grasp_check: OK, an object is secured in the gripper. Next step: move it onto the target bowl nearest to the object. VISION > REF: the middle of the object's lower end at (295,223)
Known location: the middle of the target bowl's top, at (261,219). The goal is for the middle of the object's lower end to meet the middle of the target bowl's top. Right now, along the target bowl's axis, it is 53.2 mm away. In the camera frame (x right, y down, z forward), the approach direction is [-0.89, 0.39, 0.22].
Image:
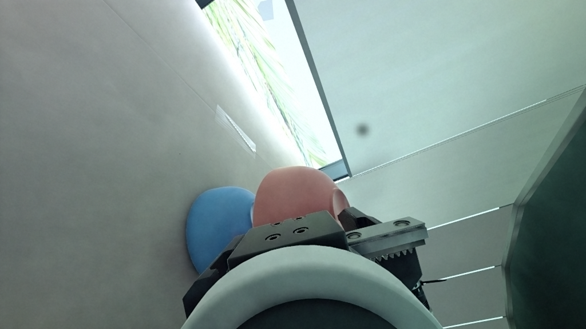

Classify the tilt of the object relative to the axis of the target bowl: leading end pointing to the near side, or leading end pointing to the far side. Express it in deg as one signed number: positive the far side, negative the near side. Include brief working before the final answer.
If it were straight, the object would be seen about 72° from end-on
It's seen about 56° from end-on
Its rear end leans 72 - 56 = 16° to the near side, so its leading end points to the far side
So: 16

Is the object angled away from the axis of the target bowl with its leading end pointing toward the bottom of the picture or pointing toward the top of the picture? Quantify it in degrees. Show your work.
Leading end at (295,223)
30 mm back along its center line: (319,219)
If it were straight, that would be at (320,214)
The difference has a component of 3.4 px toward the bottom of the picture
At about 0.97 px/mm, that's 3.4 / 0.97 = 3.5 mm
Its rear end leans asin(3.5 / 30) = 7° that way, so its leading end points toward the top of the picture
So: 7° up
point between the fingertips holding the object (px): (296,230)
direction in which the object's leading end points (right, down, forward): [-0.81, 0.31, 0.50]
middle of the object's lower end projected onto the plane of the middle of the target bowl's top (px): (256,237)
